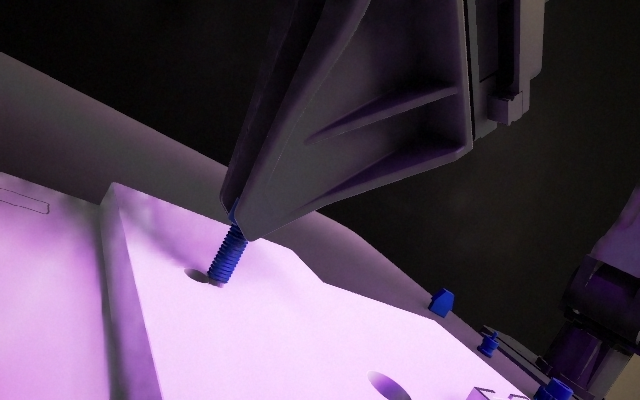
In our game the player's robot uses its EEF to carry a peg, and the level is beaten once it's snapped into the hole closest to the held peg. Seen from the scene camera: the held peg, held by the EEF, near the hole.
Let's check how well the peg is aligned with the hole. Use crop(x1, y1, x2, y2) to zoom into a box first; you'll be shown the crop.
crop(160, 230, 270, 340)
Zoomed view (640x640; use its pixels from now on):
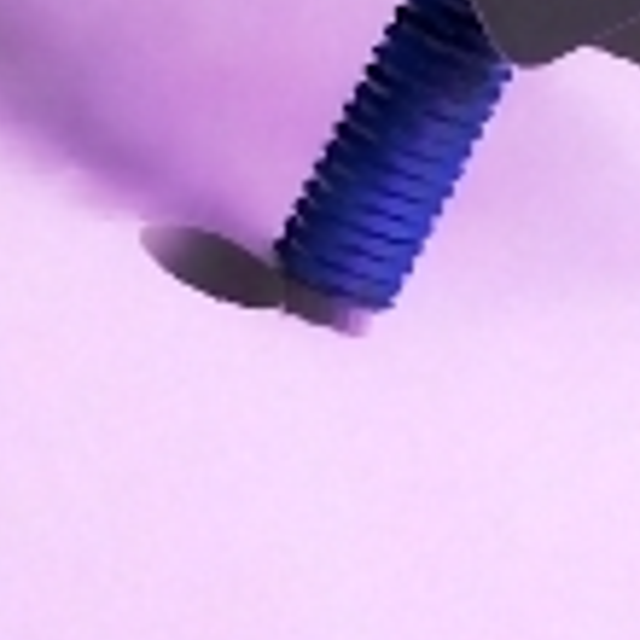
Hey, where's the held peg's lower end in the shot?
(332, 277)
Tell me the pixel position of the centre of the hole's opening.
(214, 262)
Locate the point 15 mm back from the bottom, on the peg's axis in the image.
(449, 50)
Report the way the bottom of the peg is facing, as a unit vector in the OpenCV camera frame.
[-0.46, 0.89, 0.04]
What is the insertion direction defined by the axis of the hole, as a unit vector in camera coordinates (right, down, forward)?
[-0.49, 0.87, 0.07]
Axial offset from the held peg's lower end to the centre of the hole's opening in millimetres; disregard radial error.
2 mm
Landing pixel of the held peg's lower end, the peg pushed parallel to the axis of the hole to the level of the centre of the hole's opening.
(316, 306)
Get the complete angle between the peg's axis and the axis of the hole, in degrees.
3°
